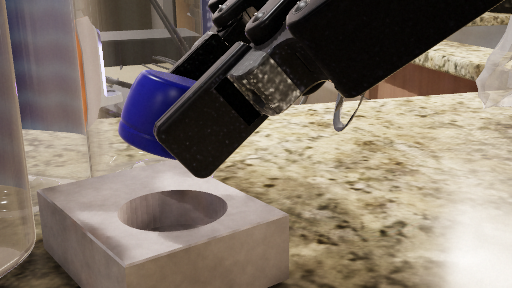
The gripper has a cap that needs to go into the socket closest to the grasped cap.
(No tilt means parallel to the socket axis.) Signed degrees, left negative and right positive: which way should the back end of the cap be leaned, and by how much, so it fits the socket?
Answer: -18°

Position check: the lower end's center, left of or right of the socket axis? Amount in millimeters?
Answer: Left, 1.7 mm

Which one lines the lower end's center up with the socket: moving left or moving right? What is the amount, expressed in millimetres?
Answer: Right, 1.7 mm

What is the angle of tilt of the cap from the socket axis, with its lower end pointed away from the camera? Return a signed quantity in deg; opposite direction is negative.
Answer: -3

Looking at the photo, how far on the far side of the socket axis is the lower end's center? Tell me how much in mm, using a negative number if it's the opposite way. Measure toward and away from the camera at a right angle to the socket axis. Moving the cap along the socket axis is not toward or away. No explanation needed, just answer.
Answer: -0.7
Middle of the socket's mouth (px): (173, 208)
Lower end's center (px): (163, 147)
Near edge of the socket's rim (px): (174, 231)
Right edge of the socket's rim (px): (227, 204)
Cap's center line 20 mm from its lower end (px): (180, 87)
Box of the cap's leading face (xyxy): [117, 132, 209, 163]
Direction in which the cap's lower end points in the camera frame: [-0.28, 0.94, 0.18]
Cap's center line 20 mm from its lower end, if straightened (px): (159, 85)
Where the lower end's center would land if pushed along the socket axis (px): (167, 210)
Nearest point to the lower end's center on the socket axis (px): (169, 146)
